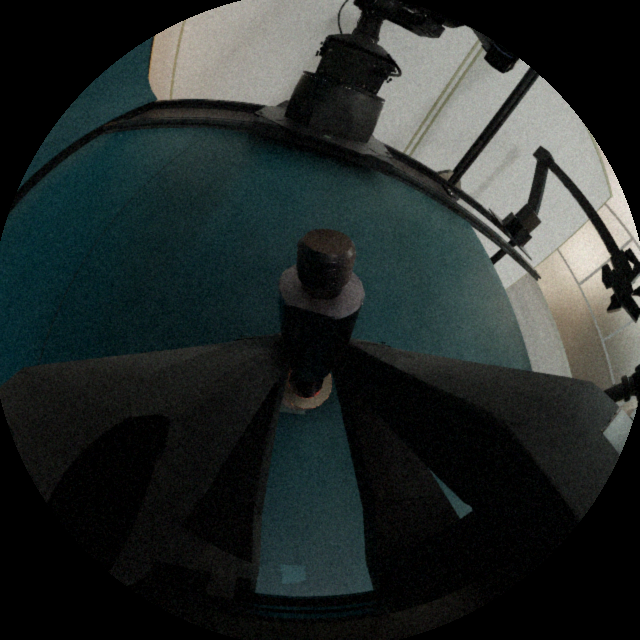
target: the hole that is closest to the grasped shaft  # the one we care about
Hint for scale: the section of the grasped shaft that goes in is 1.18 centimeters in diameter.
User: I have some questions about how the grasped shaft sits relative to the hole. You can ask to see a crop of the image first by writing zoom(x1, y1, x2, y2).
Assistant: zoom(270, 290, 390, 410)
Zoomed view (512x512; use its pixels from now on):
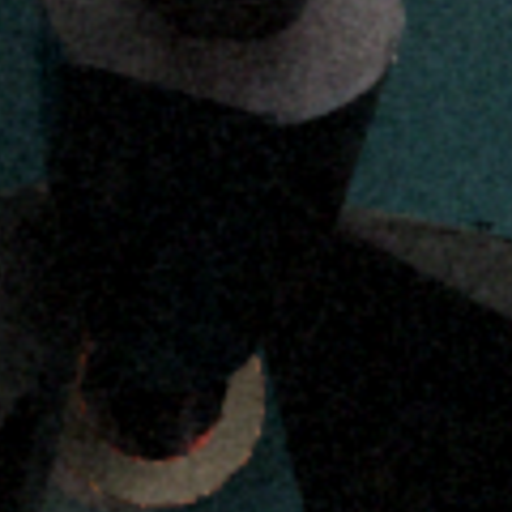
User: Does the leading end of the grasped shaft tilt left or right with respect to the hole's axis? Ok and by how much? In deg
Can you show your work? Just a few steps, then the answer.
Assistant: Leading end at (164, 399)
50 mm back along its center line: (213, 46)
If it were straight, that would be at (428, 199)
The difference has a component of 193.6 px left
At about 16.69 px/mm, that's 193.6 / 16.69 = 11.6 mm
Its tail end leans asin(11.6 / 50) = 13° that way, so its leading end points right
Answer: right, 13 degrees
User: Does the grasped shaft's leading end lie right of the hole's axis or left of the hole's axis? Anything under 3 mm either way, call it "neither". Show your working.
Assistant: Leading end at (164, 399), hole at (152, 388)
Gap along the axis ≈ 4.5 mm
Pushed straight in, it lands at (152, 408)
Its miss has a component of 0.2 px left
Scale that way ≈ 9.34 px/mm
Offset = 0.2 / 9.34 = 0.0 mm
Answer: neither
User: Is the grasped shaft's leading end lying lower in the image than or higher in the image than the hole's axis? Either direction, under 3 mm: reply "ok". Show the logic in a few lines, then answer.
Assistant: Leading end at (164, 399), hole at (152, 388)
Gap along the axis ≈ 4.5 mm
Pushed straight in, it lands at (152, 408)
Its miss has a component of 20.2 px down in the image
Scale that way ≈ 9.31 px/mm
Offset = 20.2 / 9.31 = 2.2 mm
Answer: ok
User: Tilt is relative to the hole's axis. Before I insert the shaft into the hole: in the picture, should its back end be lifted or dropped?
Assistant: Dropped
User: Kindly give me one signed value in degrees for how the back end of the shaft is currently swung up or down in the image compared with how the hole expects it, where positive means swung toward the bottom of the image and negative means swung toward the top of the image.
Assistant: -10°
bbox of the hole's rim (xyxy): [80, 318, 222, 460]
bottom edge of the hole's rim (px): (151, 460)
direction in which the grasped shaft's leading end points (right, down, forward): [-0.10, 0.63, 0.77]
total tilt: 17 degrees
